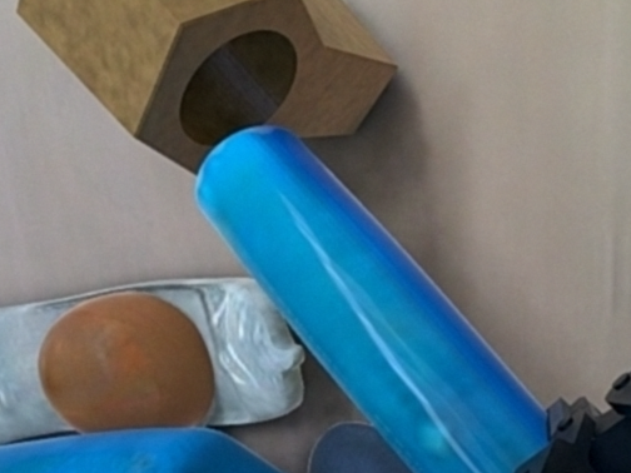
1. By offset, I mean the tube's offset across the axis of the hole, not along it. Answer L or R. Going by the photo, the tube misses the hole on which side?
L

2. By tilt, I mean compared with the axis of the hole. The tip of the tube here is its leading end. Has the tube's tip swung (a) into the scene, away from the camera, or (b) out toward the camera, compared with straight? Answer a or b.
a

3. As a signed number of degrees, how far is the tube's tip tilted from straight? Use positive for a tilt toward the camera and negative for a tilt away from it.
-14°

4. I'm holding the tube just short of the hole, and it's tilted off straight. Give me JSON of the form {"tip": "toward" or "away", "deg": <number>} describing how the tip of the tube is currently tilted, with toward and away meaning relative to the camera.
{"tip": "away", "deg": 14}
